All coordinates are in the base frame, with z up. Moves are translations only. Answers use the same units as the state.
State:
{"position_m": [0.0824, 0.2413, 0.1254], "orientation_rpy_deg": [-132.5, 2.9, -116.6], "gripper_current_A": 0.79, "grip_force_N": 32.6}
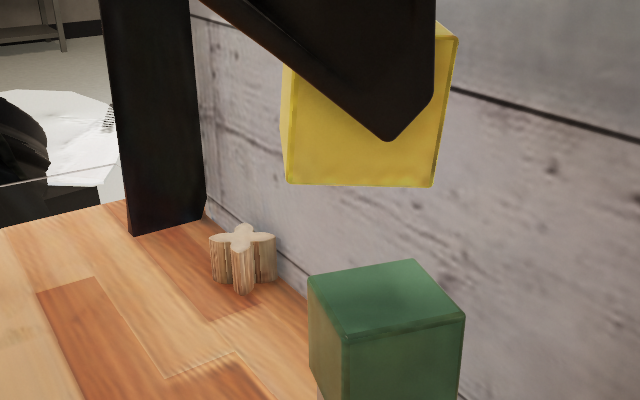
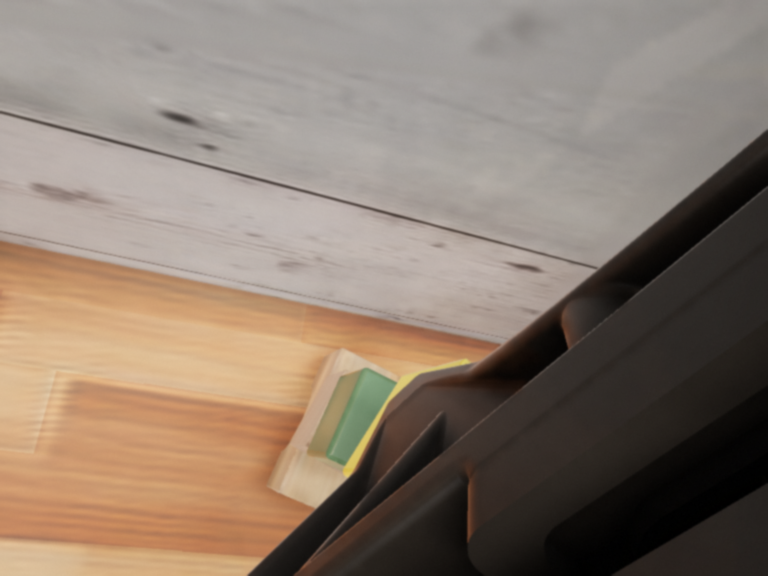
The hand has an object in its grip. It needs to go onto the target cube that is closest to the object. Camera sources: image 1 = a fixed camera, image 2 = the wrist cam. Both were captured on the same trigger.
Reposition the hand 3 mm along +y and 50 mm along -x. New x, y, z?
[0.0324, 0.2443, 0.1254]
